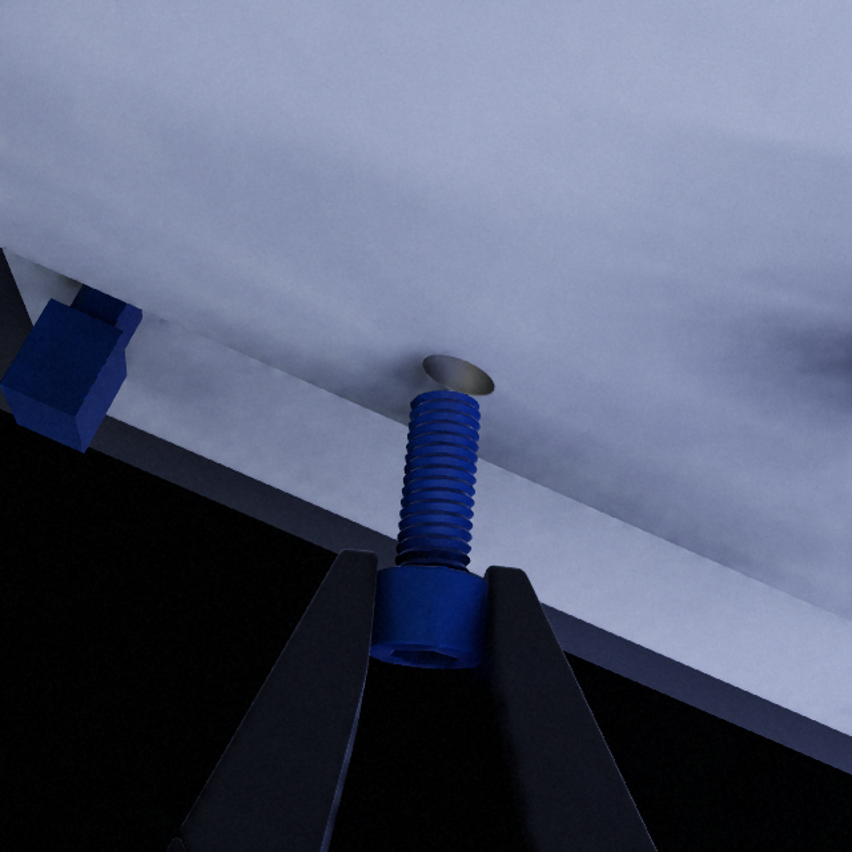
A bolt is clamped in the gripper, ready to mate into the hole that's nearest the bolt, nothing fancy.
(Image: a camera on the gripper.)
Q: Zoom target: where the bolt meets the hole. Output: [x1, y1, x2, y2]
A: [240, 290, 690, 740]
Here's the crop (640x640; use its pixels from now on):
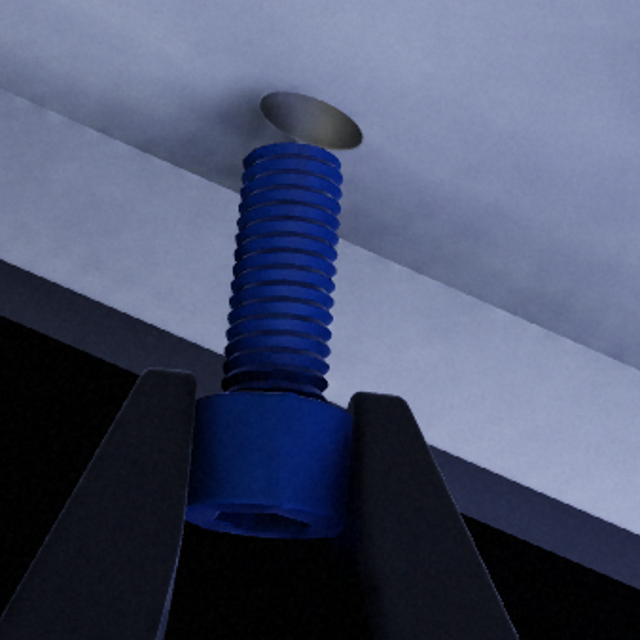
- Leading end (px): (293, 164)
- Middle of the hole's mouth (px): (310, 122)
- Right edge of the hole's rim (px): (360, 142)
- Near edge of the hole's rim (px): (319, 101)
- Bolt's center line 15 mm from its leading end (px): (278, 343)
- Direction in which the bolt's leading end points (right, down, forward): [0.09, -0.91, 0.39]
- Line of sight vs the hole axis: 65 degrees
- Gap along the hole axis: 6 mm
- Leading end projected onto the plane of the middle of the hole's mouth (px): (319, 101)
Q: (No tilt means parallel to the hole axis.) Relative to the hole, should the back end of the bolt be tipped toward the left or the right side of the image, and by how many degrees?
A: Toward the left side, 16 degrees
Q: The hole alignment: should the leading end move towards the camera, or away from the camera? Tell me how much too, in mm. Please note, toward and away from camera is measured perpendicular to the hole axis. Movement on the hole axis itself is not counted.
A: 5 mm away
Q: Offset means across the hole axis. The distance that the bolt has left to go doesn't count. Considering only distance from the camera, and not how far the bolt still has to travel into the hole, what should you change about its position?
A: Move it farther from the camera
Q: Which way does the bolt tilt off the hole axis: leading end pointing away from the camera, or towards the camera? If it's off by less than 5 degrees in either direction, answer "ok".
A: ok
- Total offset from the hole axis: 5 mm
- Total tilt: 16 degrees
